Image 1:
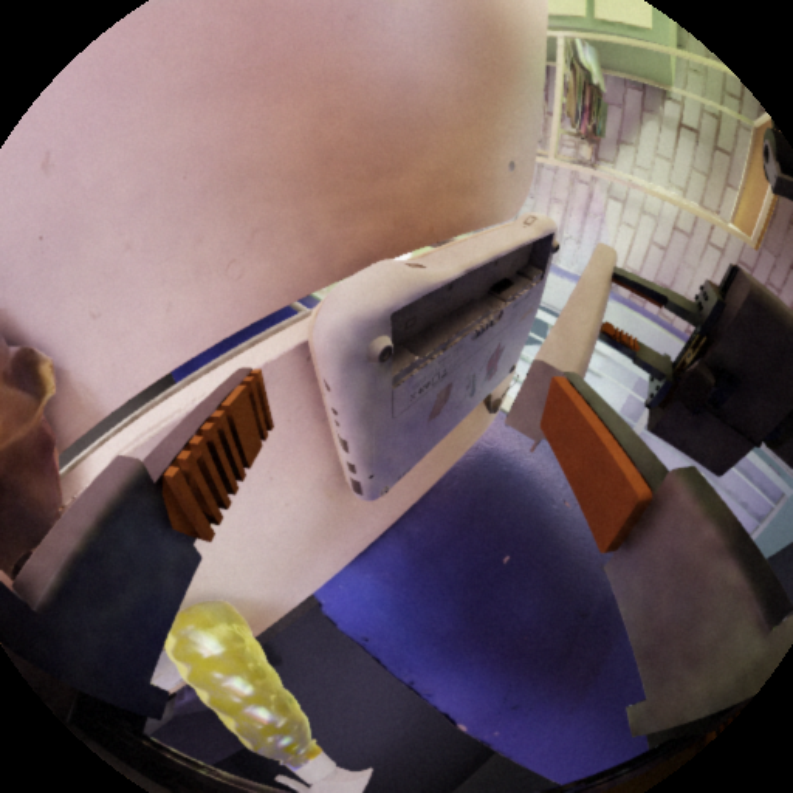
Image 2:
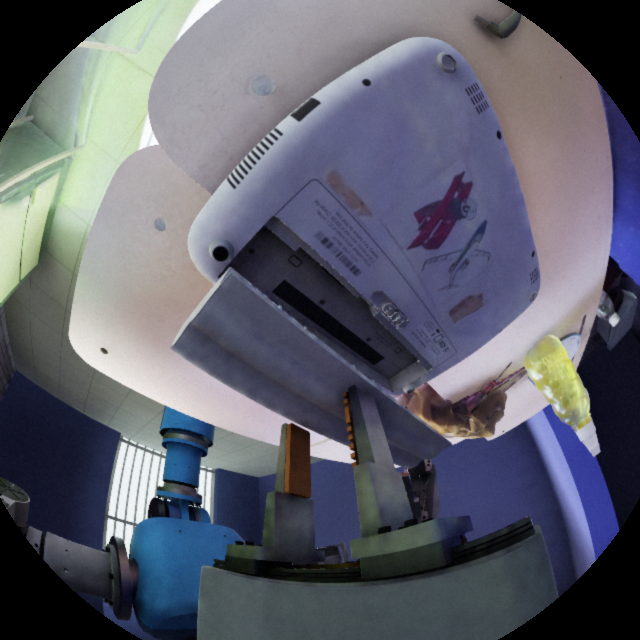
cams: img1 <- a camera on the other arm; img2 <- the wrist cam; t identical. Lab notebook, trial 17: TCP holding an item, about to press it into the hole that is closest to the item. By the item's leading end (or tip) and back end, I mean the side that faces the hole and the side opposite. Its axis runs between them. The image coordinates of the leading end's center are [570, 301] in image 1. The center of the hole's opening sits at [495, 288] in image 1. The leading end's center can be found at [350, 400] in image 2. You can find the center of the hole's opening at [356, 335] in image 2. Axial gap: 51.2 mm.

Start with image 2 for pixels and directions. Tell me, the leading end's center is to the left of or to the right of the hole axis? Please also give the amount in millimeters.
14.3 mm left
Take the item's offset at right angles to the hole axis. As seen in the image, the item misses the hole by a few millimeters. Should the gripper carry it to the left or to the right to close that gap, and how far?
To the right, 14.3 mm
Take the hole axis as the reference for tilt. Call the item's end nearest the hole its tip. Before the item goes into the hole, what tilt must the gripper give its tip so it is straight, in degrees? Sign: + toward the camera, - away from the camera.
+8°
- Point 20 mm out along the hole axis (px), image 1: [520, 300]
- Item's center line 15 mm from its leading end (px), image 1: [591, 311]
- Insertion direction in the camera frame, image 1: [-0.71, -0.52, 0.47]
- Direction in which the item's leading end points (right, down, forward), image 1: [-0.79, -0.49, 0.37]
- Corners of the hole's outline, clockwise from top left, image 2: [274, 214], [434, 368], [393, 392], [217, 276]
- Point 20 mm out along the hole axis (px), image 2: [362, 356]
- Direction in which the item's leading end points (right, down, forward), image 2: [-0.07, -0.57, 0.82]
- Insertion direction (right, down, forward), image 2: [-0.11, -0.67, 0.73]
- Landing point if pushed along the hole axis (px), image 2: [337, 339]
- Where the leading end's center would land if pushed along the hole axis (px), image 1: [503, 270]
